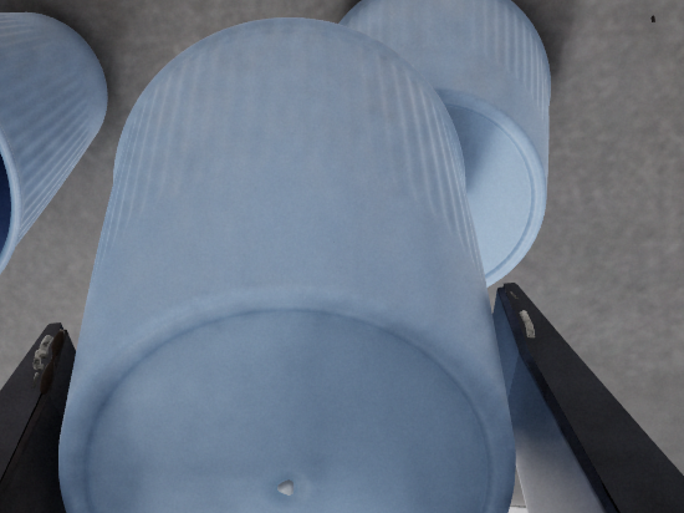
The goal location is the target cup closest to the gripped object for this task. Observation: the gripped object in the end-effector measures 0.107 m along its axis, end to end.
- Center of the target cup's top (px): [428, 203]
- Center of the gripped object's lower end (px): [289, 197]
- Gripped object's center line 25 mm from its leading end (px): [288, 237]
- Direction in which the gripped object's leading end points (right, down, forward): [0.01, -0.43, 0.90]
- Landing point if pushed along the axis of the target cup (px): [294, 184]
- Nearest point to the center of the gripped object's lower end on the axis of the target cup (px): [428, 217]
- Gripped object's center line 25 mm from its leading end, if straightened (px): [271, 239]

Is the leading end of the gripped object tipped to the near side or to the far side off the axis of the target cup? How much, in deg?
3° to the far side

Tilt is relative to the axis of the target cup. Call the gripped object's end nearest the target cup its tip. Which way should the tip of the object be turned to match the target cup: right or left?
Right

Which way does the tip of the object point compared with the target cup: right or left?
Left
